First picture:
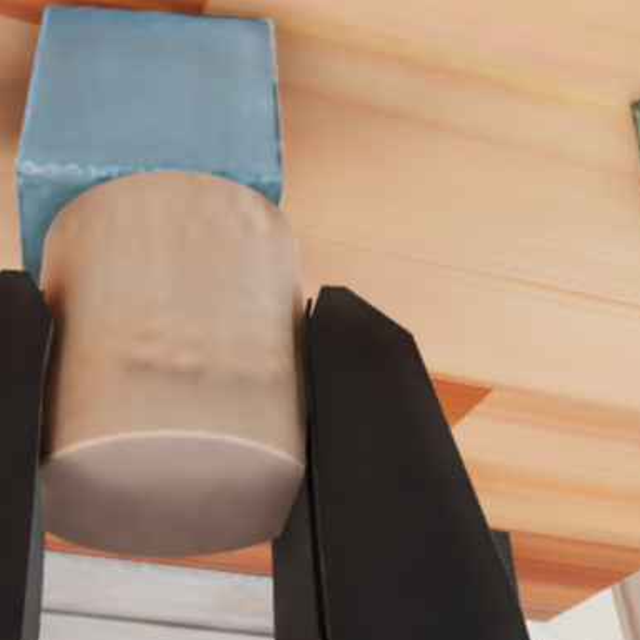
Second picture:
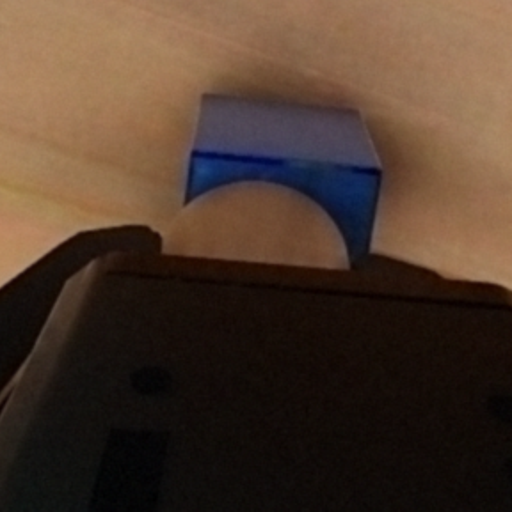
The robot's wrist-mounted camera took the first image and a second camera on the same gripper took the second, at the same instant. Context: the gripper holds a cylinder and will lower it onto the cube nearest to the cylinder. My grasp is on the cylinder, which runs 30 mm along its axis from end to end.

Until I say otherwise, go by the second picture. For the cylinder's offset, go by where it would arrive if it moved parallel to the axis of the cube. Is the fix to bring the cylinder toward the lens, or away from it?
Toward the lens, 2.3 mm.

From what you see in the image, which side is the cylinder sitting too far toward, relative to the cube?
The left

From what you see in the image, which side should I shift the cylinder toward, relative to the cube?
The right

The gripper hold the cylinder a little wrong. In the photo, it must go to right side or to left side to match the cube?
Right side
